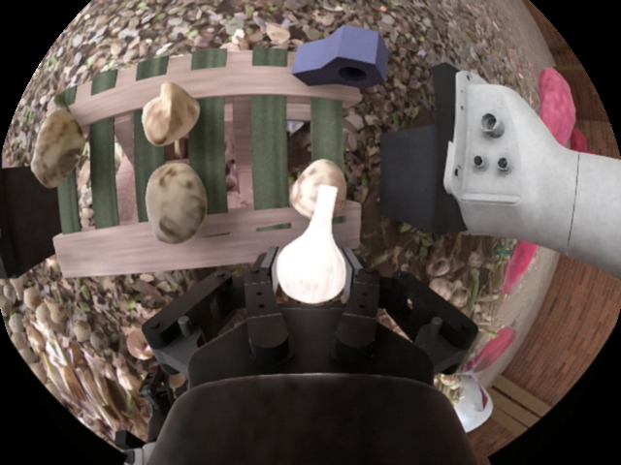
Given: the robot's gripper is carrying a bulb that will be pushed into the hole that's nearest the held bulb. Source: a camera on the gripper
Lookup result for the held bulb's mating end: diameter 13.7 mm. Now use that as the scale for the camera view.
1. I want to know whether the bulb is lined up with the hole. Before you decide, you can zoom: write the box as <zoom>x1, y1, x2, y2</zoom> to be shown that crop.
<zoom>200, 50, 460, 310</zoom>
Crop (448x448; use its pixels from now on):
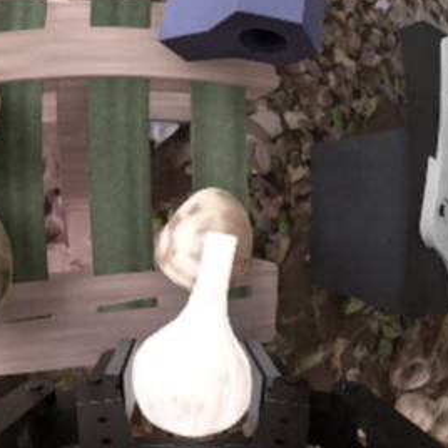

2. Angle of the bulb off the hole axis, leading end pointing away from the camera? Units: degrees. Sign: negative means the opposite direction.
-1

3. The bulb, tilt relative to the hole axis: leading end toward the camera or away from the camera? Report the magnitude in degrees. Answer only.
toward, 1°

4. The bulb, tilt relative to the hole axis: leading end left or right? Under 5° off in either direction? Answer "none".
none

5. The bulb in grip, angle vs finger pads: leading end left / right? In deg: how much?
right, 10°

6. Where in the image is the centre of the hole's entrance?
(263, 41)

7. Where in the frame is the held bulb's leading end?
(222, 233)

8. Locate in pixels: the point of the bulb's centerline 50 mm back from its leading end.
(196, 363)

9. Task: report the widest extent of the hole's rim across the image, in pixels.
50 px

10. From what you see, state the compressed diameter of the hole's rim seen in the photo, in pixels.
23 px

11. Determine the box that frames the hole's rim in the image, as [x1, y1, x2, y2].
[238, 28, 287, 53]

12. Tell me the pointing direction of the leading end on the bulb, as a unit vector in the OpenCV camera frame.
[0.19, -0.96, -0.22]

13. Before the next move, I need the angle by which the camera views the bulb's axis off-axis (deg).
90°

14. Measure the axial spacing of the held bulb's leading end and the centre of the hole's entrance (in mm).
79 mm

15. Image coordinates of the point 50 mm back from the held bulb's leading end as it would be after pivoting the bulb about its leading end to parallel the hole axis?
(197, 364)

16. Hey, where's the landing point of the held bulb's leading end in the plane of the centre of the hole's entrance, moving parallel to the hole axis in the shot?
(257, 40)

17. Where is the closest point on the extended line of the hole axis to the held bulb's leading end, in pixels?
(228, 234)
